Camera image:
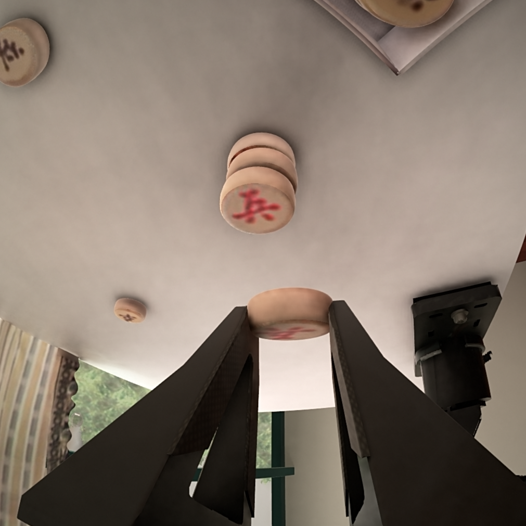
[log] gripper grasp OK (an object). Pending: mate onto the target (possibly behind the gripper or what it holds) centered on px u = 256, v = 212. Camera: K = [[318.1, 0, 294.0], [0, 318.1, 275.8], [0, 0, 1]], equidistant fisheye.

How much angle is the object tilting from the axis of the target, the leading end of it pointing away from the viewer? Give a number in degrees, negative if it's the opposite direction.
-9.6

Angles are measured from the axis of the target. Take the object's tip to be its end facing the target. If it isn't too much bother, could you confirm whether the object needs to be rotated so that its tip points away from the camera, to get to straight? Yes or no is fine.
Yes

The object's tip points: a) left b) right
a

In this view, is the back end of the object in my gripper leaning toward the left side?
No

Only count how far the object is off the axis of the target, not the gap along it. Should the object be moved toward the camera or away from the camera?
toward the camera

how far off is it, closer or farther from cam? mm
farther, 6.7 mm

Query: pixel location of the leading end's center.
[290, 300]

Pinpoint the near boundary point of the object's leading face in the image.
[293, 285]

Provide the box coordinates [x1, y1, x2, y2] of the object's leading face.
[247, 285, 332, 313]

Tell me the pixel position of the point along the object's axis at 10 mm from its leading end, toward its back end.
[291, 332]

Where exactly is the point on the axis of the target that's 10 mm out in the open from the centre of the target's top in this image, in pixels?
[254, 233]

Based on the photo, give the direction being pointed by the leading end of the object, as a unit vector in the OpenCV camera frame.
[-0.04, -0.92, 0.40]

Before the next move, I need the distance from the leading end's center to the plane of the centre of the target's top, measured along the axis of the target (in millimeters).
30.6 mm

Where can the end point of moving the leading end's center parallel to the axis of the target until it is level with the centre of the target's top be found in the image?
[289, 226]
